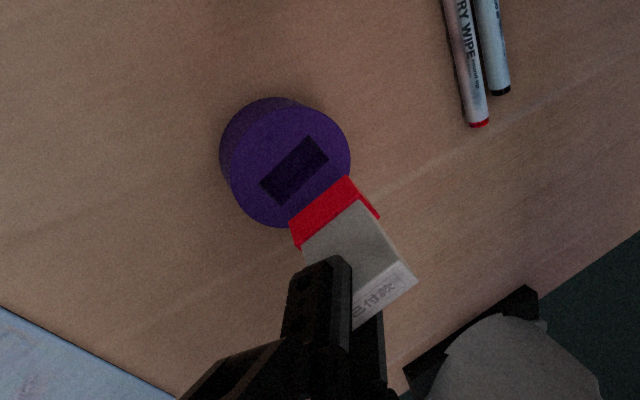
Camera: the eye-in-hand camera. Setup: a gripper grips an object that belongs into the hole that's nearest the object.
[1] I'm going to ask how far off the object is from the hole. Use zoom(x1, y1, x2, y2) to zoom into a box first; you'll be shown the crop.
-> zoom(220, 60, 480, 320)
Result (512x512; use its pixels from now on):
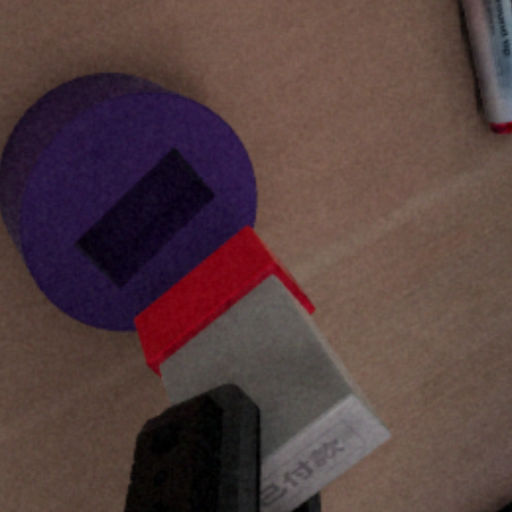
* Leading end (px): (210,293)
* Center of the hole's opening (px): (146,219)
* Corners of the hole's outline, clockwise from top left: (72,244), (174,146), (215,195), (119,289)
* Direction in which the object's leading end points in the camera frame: [-0.22, -0.47, 0.85]
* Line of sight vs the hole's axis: 27 degrees
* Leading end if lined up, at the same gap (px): (199,268)
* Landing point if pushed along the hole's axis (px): (156,241)
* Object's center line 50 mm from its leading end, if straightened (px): (312,392)

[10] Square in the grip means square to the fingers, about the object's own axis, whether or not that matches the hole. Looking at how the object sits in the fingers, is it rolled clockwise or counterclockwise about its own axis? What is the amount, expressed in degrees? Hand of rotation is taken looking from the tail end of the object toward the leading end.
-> Counterclockwise, 1 degree

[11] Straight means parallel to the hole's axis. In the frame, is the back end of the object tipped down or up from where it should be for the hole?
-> down

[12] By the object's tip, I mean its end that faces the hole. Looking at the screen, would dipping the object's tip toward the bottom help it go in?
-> Yes

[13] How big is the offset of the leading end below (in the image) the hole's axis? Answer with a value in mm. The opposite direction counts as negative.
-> 7.5

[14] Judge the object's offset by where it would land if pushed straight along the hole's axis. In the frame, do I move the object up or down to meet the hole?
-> up

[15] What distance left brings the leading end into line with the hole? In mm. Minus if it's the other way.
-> 3.1

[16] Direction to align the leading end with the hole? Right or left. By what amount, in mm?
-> Left, 3.1 mm

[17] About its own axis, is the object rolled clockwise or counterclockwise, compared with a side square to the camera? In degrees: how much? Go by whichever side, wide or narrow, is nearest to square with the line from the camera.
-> Counterclockwise, 16 degrees
